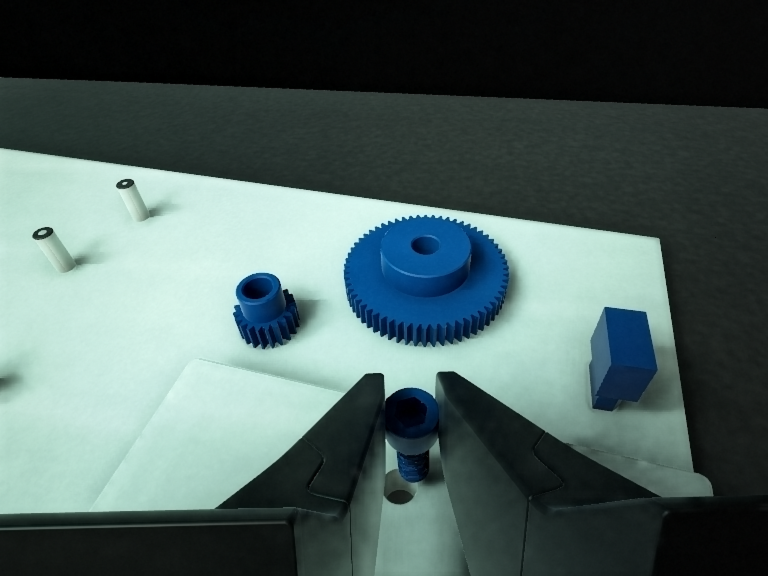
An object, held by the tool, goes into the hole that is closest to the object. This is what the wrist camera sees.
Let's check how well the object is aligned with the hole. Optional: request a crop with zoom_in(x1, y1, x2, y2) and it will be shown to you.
zoom_in(340, 400, 470, 530)
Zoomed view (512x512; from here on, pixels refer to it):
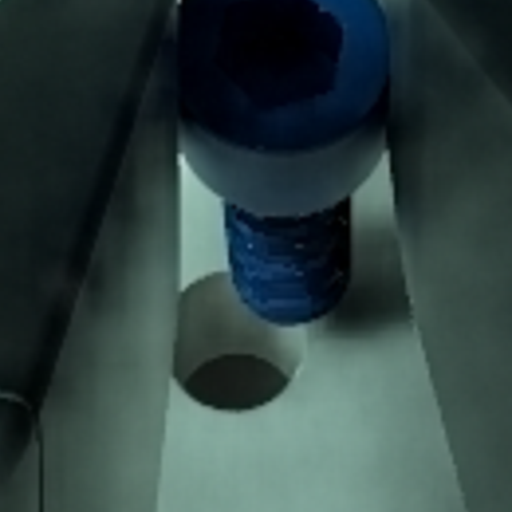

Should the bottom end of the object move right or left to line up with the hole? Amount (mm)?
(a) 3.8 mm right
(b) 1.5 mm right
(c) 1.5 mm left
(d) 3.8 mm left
d

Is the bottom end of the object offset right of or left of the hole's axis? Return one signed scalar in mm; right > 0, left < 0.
3.8

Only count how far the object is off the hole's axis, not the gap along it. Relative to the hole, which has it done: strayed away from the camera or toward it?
away

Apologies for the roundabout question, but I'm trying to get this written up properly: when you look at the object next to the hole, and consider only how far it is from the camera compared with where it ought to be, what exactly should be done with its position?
Move it closer to the camera

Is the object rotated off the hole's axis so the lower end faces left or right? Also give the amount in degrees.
right, 1°

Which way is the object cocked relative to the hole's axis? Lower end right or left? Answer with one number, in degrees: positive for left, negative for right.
-1
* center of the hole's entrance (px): [233, 337]
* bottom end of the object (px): [290, 264]
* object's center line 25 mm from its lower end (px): [280, 71]
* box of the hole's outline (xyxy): [164, 270, 303, 408]
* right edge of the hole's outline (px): [303, 337]
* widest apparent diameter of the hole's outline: 139 px
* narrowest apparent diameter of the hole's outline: 136 px
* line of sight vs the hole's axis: 22°
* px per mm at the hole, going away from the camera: 15.4
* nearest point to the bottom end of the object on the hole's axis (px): [232, 312]
